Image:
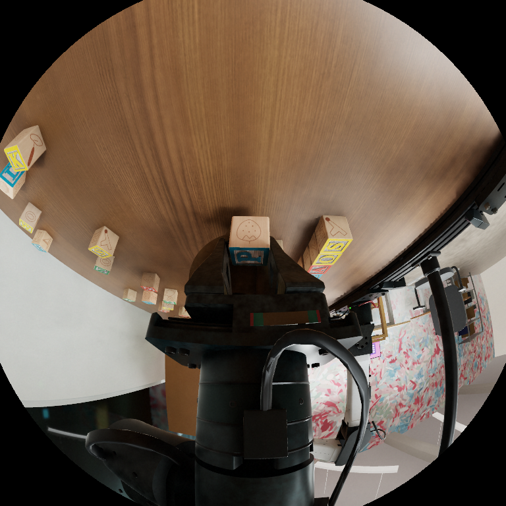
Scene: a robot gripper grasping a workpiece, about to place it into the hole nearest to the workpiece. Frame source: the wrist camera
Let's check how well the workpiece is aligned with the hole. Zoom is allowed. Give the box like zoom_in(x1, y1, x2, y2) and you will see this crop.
zoom_in(160, 200, 290, 330)
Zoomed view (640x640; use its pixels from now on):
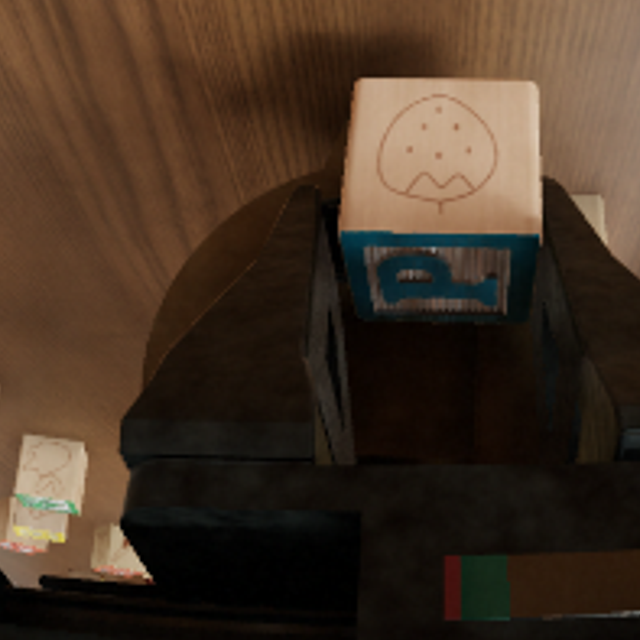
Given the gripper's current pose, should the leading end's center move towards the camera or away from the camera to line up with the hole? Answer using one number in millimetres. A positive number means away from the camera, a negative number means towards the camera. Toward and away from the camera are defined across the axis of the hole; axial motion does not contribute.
-18.0
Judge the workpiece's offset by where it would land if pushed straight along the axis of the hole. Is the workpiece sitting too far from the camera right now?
Yes
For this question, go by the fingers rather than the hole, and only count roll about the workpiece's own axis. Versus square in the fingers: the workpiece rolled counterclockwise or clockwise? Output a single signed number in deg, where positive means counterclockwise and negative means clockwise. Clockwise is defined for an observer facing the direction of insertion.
-2
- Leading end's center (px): (445, 248)
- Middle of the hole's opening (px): (381, 365)
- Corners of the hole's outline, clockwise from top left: (296, 279), (477, 282), (475, 457), (279, 452)
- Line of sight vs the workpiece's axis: 31°
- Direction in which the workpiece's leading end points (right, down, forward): [0.01, 0.50, 0.87]
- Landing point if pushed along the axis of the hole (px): (446, 268)
